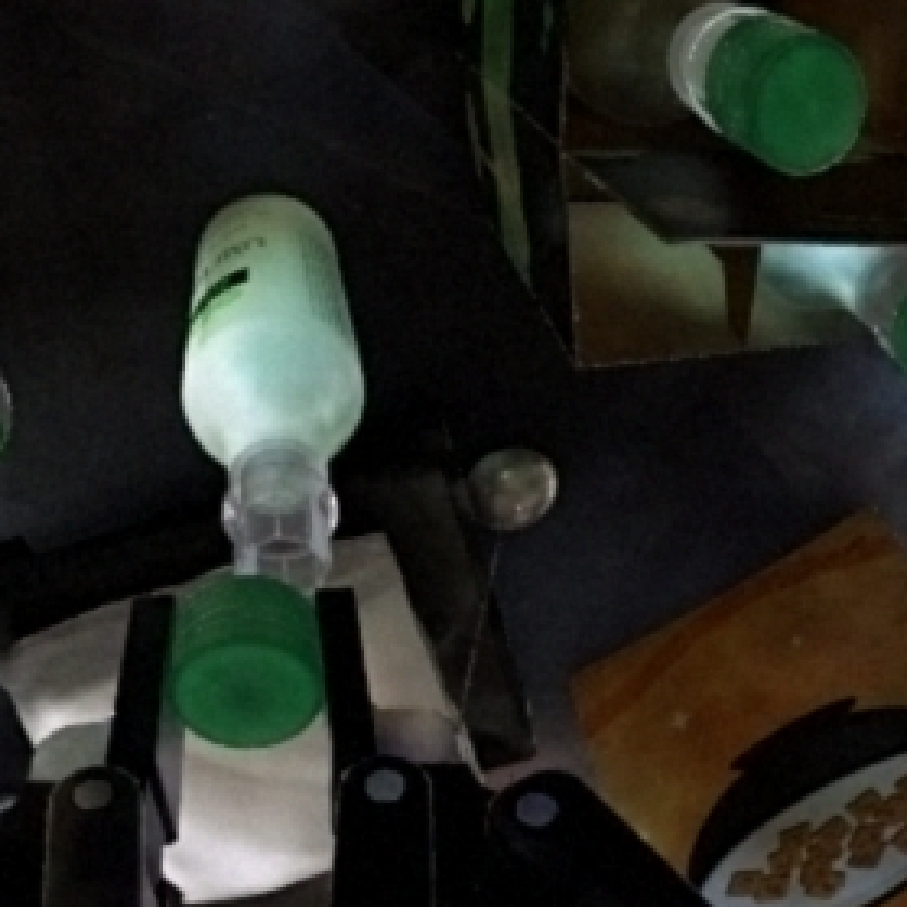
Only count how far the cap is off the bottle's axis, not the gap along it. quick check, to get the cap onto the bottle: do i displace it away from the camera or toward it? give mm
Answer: away from the camera, 12.9 mm
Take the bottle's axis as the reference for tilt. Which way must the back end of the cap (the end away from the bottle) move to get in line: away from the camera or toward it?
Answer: Away from the camera
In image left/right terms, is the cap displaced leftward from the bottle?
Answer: Yes
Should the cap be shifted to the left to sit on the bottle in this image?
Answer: No
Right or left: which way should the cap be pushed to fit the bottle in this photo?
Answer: It should be pushed to the right.
